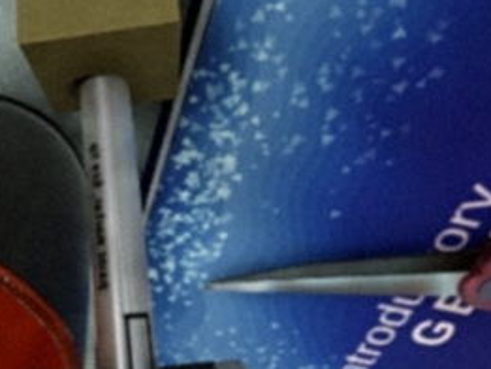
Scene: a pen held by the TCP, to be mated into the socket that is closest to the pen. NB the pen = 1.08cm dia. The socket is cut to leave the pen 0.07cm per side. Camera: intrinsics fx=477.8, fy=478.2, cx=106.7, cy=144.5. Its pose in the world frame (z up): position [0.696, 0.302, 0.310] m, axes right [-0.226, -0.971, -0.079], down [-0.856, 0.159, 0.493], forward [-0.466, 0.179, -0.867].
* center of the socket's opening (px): [93, 88]
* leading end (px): [104, 84]
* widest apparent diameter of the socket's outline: 52 px
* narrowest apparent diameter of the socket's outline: 26 px
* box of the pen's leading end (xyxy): [79, 72, 127, 96]
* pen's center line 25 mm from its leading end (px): [113, 192]
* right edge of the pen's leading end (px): [128, 82]
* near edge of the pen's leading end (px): [103, 72]
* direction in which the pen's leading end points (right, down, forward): [-0.08, -0.92, 0.39]
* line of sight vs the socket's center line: 60 degrees
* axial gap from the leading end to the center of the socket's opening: 2.5 mm
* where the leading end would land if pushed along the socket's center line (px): [103, 75]

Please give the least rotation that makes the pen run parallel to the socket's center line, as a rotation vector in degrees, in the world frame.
[0, 0, 0]

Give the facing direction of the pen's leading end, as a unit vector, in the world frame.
[0.62, 0.00, -0.78]

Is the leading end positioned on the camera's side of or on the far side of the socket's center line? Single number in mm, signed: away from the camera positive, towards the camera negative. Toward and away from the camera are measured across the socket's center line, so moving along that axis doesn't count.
-5.5

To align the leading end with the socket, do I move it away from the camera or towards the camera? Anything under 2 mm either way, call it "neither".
away

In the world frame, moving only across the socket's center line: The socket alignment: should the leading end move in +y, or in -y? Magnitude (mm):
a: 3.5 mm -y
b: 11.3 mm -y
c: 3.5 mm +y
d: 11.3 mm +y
c
